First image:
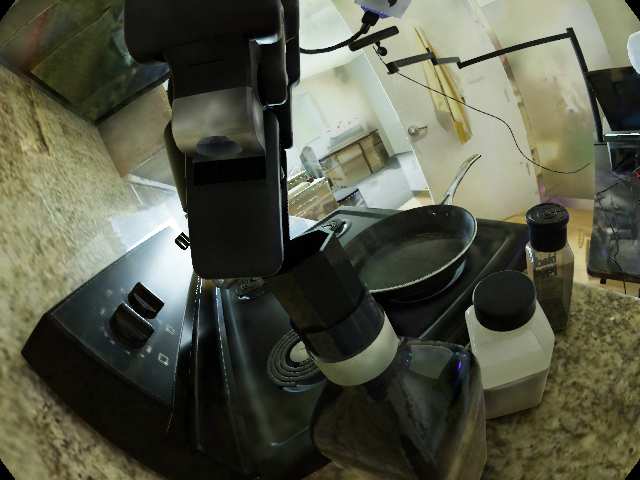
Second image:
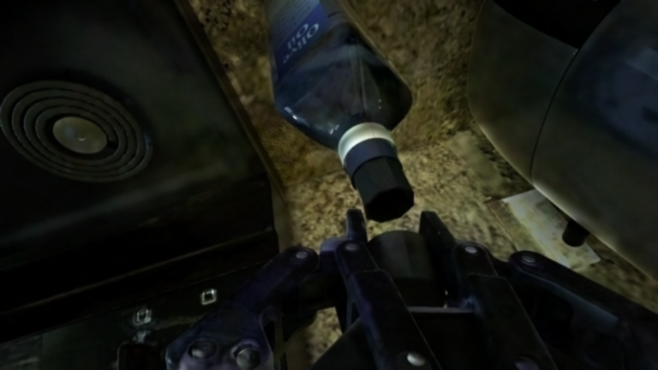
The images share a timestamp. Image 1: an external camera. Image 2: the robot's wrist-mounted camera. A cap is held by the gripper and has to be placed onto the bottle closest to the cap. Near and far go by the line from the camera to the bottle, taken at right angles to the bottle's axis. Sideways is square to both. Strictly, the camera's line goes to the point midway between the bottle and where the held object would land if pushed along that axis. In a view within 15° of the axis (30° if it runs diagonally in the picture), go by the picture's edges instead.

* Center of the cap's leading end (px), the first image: (234, 194)
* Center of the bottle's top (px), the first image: (294, 251)
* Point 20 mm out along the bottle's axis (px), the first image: (259, 194)
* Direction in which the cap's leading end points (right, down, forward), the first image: [0.33, 0.94, 0.11]
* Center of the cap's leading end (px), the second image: (396, 255)
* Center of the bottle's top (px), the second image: (389, 205)
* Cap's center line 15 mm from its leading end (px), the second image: (401, 282)
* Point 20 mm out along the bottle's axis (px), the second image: (403, 238)
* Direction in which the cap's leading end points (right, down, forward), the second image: [0.03, -0.58, 0.82]
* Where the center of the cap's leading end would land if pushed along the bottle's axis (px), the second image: (381, 215)
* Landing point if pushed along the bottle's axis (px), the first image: (274, 258)

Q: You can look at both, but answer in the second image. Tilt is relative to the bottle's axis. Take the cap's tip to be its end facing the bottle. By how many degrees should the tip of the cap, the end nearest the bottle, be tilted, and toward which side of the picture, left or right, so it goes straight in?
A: 8° to the left

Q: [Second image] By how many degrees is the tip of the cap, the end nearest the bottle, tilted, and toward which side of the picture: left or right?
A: 8° to the right

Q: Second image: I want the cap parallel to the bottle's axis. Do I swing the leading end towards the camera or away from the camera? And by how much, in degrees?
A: 14° towards

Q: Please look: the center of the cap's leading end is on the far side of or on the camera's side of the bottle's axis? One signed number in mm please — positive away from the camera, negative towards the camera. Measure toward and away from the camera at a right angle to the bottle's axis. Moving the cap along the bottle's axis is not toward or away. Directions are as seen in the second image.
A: 5.3

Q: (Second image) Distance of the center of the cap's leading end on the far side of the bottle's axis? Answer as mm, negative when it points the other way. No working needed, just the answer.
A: 5.3
